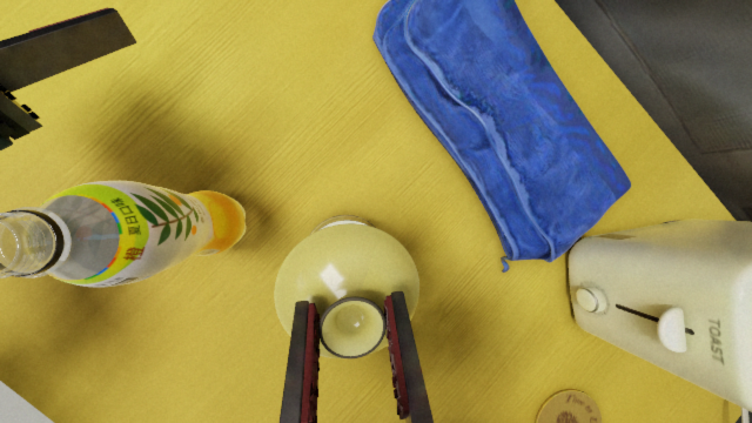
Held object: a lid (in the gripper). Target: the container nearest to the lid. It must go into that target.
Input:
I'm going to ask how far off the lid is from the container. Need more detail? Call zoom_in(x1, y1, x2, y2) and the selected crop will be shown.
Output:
zoom_in(230, 170, 470, 410)
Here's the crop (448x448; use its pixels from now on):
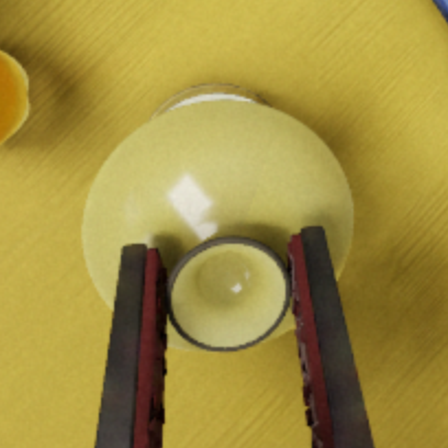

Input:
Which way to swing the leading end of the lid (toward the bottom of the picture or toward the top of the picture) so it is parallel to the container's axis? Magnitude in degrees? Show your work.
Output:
Leading end at (222, 229)
30 mm back along its center line: (229, 293)
If it were straight, that would be at (224, 273)
The difference has a component of 21.1 px toward the bottom of the picture
At about 4.51 px/mm, that's 21.1 / 4.51 = 4.7 mm
Its rear end leans asin(4.7 / 30) = 9° that way, so its leading end points toward the top of the picture
Answer: Down, 9°

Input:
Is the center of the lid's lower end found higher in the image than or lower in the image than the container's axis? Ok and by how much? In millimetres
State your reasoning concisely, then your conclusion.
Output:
Leading end at (222, 229), container at (218, 176)
Gap along the axis ≈ 128.5 mm
Pushed straight in, it lands at (219, 151)
Its miss has a component of 24.8 px toward the top of the picture
Scale that way ≈ 1.86 px/mm
Offset = 24.8 / 1.86 = 13.3 mm
Answer: Higher, 13.3 mm

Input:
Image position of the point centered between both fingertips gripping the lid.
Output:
(226, 256)

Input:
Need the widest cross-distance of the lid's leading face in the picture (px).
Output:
271 px

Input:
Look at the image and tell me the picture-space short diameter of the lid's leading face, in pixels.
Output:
247 px

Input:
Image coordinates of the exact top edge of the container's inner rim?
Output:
(217, 95)

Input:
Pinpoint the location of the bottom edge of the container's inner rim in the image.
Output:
(218, 257)

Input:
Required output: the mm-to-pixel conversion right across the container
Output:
1.9

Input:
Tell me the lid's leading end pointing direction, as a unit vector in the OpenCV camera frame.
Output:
[-0.14, -0.17, 0.97]
